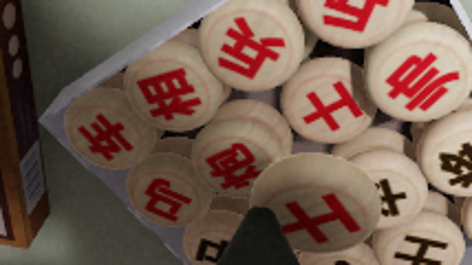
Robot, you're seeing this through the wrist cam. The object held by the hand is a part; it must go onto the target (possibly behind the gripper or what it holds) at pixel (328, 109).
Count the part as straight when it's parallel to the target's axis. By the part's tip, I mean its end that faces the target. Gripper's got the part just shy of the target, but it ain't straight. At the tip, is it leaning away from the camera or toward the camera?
Toward

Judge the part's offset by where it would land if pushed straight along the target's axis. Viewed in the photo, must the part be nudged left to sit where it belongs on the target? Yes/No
No

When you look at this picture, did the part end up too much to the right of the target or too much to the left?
left

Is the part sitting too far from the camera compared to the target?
No
